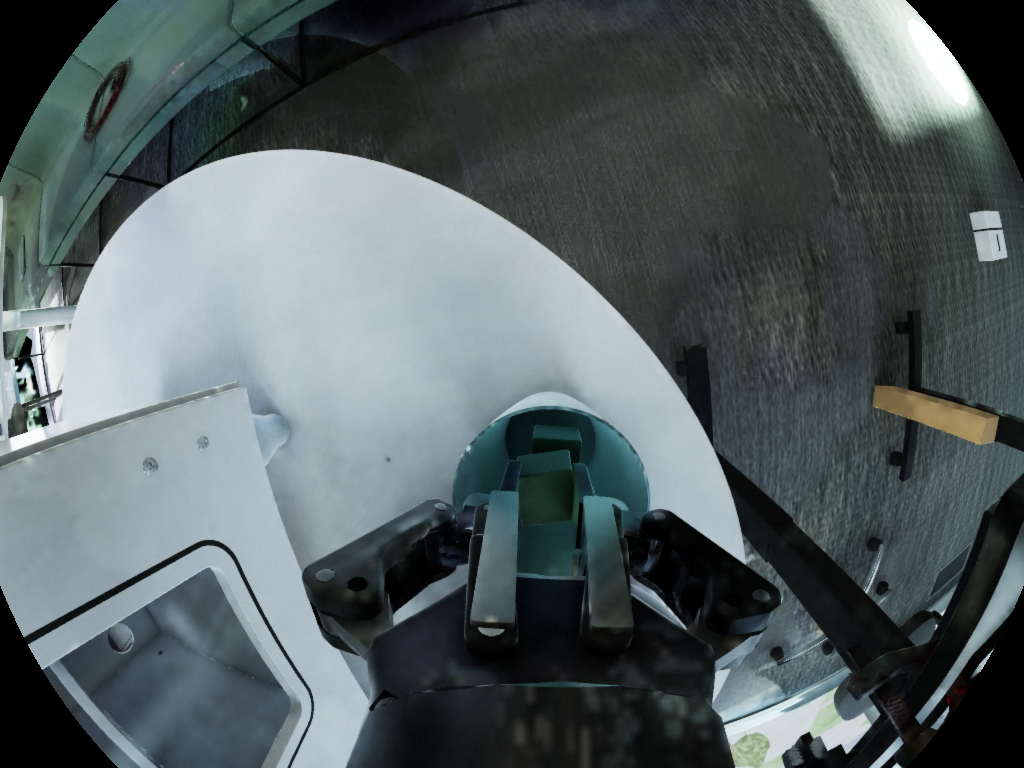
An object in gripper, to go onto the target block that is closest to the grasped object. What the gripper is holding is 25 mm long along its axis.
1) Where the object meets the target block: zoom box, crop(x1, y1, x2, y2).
crop(490, 390, 630, 530)
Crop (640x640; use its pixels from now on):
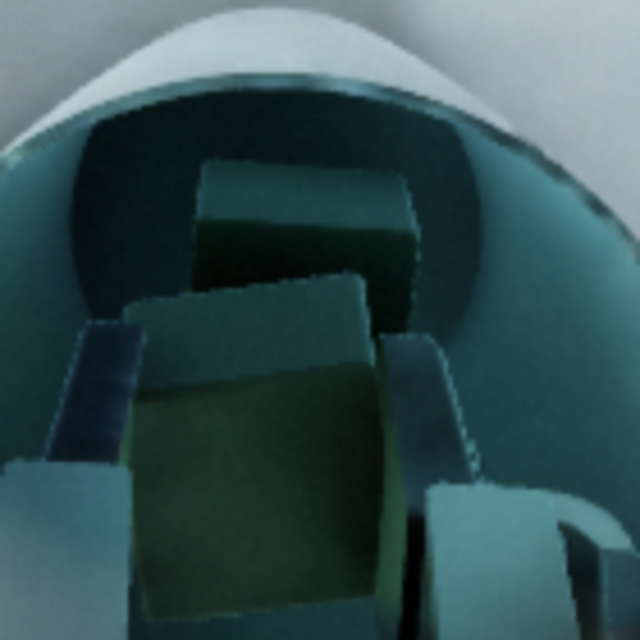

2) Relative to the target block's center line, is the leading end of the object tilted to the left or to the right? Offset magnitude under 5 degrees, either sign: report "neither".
neither

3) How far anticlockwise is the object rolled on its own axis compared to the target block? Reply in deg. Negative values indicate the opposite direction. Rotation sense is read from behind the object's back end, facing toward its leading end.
13

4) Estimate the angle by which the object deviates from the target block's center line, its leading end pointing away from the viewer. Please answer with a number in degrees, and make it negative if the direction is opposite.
-1

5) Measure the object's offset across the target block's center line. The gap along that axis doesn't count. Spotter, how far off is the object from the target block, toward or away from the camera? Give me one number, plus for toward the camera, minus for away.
-2.5 mm

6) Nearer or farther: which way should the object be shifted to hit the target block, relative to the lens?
Nearer

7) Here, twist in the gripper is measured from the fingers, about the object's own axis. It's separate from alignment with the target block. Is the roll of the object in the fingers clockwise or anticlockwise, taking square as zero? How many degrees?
anticlockwise, 12 degrees
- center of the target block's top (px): (298, 333)
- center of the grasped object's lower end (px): (258, 392)
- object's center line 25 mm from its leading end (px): (256, 501)
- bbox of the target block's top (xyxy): [178, 218, 423, 441]
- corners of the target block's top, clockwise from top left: (194, 218), (423, 234), (398, 441), (178, 426)
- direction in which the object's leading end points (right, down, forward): [0.09, -0.18, 0.98]
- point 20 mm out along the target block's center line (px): (302, 404)
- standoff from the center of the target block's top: 10.9 mm
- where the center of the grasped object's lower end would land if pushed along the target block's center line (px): (258, 354)
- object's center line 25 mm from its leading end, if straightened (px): (256, 497)
